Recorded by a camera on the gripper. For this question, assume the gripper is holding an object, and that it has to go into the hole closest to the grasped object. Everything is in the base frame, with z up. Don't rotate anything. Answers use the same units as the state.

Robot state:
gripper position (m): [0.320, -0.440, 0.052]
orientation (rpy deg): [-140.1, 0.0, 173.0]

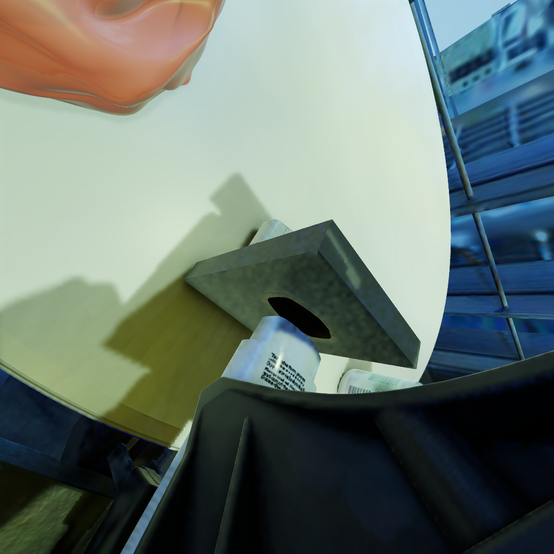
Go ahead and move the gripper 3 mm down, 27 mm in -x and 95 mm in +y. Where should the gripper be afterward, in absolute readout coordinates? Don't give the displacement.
[0.293, -0.345, 0.049]
